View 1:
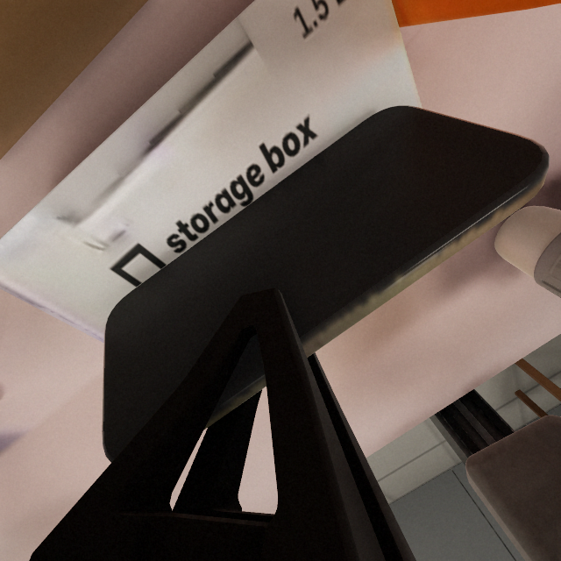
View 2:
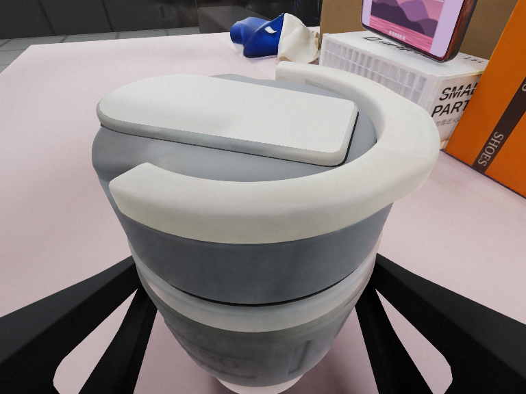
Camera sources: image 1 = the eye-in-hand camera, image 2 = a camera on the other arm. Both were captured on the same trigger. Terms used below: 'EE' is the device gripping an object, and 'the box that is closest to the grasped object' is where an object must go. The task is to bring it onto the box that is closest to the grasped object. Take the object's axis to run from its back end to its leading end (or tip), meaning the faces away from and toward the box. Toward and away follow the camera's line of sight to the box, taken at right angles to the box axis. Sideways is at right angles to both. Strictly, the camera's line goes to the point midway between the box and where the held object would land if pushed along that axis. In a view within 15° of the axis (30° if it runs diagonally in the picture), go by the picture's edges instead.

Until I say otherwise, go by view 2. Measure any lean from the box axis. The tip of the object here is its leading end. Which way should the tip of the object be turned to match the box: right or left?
Left
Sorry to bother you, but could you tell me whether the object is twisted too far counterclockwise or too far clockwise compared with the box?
Clockwise
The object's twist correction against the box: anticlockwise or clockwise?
The twist correction is anticlockwise.
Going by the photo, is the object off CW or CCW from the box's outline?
It's off 5° CW.
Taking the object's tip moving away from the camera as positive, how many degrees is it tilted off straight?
9°
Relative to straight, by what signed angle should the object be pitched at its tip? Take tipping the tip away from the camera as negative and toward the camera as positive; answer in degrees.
+9°
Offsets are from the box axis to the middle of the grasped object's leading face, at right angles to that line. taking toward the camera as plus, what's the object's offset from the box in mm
+11.2 mm
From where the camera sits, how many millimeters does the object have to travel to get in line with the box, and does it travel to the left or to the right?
2.4 mm, to the right
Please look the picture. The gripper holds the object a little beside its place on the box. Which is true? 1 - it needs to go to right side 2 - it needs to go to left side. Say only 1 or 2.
1
